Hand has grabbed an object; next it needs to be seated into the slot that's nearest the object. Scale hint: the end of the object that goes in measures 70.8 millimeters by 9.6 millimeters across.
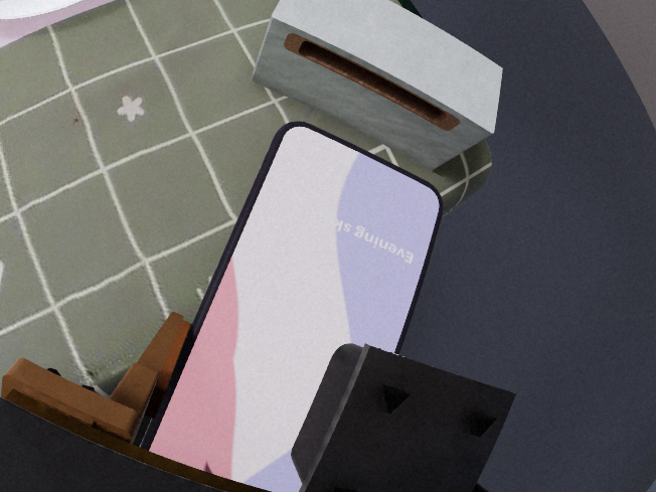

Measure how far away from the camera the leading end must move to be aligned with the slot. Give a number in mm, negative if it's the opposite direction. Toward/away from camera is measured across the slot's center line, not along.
9

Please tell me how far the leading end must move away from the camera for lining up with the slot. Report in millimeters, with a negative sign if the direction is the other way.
9

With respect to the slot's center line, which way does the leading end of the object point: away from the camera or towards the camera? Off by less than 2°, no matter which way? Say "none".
none

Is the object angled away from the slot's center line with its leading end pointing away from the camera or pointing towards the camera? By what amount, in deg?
0°

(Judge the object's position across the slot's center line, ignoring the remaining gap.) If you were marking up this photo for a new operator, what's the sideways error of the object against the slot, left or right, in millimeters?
Right, 7 mm

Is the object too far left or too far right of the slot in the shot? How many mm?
Right, 7 mm

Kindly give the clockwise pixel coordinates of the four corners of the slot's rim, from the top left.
(303, 39), (449, 115), (436, 124), (297, 52)

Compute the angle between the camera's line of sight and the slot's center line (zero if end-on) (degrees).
53

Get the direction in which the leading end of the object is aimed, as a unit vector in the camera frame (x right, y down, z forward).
[0.38, -0.89, 0.25]

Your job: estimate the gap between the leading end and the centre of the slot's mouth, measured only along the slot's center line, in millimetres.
40

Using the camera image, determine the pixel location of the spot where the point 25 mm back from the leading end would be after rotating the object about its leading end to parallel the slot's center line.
(347, 213)

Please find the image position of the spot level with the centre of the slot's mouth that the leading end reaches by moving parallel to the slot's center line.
(393, 76)

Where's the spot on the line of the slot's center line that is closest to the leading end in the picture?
(348, 159)

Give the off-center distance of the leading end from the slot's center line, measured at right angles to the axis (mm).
11
